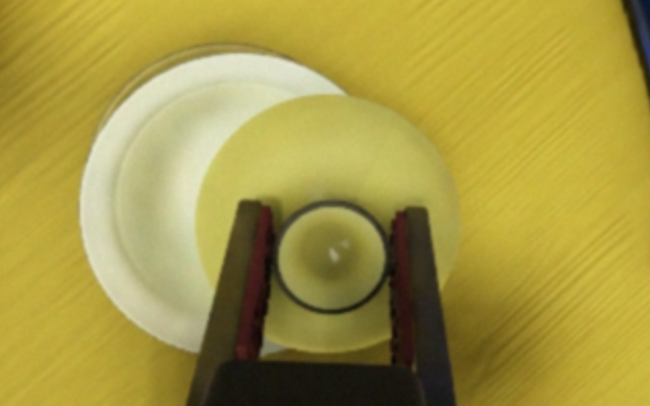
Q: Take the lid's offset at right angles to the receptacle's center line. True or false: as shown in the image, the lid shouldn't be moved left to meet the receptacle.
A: False
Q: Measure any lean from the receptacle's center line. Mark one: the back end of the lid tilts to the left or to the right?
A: left
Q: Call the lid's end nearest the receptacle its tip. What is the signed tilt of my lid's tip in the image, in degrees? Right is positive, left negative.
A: 12°
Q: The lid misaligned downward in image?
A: Yes
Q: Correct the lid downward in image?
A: No
